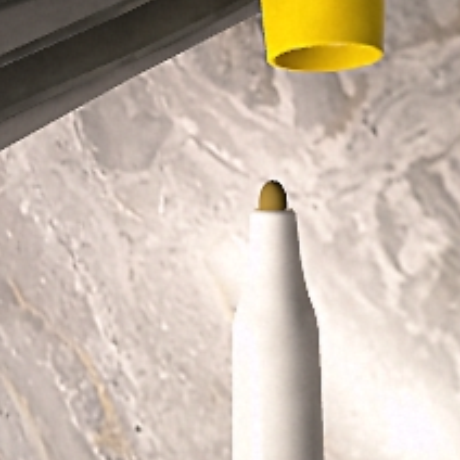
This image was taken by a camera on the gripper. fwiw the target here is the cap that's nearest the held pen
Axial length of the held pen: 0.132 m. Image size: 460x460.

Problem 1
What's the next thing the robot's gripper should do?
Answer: Swing the held pen's back end 11° toward the camera, pivoting on its leading end. Shift the held pen 5.3 mm right and 3.1 mm away from the camera. Then guide it straight in.
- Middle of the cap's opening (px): (325, 58)
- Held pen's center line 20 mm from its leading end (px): (276, 398)
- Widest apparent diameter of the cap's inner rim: 102 px
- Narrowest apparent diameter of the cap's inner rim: 25 px
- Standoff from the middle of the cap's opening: 11.6 mm
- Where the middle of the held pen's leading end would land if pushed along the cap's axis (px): (267, 53)
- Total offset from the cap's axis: 6.1 mm
